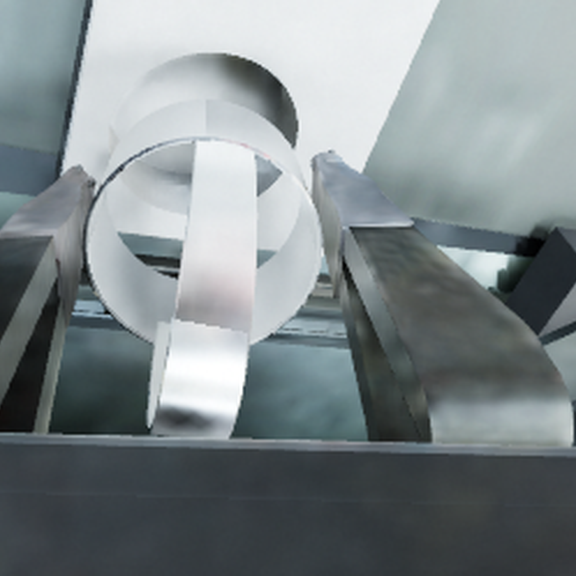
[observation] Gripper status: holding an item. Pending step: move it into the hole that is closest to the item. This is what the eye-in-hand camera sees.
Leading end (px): x=203, y=196
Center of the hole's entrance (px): x=204, y=139
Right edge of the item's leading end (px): x=302, y=177
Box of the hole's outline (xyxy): [109, 52, 298, 214]
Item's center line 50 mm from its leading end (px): x=200, y=296
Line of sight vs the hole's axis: 33°
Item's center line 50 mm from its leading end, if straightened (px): x=236, y=349
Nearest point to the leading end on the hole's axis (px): x=218, y=197
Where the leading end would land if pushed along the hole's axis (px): x=191, y=138

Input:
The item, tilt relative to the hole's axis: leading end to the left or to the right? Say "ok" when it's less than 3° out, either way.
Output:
Right

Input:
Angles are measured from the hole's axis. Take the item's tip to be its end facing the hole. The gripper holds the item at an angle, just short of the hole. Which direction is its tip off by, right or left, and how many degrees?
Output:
Right, 5 degrees

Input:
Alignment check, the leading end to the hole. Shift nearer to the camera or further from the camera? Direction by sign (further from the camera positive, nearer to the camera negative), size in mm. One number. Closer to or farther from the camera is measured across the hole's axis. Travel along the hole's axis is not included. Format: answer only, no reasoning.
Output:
1.3

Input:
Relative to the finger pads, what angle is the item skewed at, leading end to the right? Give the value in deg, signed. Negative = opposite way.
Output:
0

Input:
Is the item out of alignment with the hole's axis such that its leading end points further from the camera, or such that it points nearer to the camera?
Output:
Further
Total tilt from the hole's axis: 17°
